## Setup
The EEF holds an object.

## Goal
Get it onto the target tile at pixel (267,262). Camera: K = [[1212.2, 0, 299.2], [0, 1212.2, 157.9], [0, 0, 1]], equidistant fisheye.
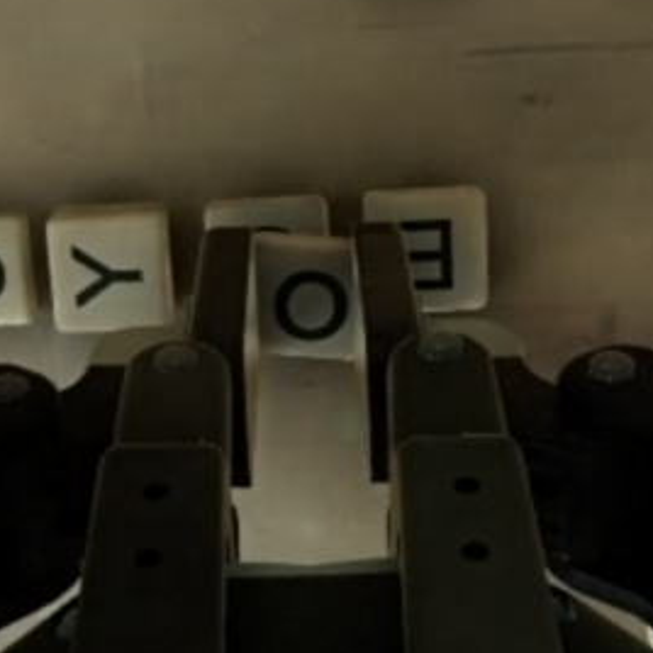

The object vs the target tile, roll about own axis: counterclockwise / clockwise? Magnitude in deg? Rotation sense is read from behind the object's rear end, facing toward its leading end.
8.3° clockwise
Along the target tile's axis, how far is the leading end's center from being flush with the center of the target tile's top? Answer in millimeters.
Unclear from nearly end-on: roughly 0 to 18 mm. A look from the side would settle it.
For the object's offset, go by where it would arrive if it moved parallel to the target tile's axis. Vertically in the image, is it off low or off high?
Low
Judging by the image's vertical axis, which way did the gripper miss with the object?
Down
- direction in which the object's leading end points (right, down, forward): [0.03, -0.37, 0.93]
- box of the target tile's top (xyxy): [201, 198, 332, 324]
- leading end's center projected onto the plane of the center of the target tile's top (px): (311, 282)
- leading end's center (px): (310, 290)
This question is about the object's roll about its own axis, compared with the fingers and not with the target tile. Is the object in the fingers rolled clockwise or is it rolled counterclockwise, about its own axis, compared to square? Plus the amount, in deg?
5.6° clockwise
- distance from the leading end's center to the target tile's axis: 7.6 mm
